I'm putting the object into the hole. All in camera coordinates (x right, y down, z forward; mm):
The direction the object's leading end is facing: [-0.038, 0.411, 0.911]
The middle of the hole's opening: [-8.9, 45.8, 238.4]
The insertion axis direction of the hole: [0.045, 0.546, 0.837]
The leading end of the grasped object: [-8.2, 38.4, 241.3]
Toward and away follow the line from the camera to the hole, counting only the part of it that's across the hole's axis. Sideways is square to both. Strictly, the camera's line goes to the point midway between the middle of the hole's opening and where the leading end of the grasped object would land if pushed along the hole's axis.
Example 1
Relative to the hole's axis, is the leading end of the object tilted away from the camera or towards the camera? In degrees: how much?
away, 10°

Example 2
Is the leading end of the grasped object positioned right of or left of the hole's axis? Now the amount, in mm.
right, 2.2 mm

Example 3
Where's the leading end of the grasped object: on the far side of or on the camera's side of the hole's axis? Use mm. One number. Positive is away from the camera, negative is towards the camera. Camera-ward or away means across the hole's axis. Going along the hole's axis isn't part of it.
7.5

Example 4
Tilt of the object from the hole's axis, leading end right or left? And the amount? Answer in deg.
left, 3°
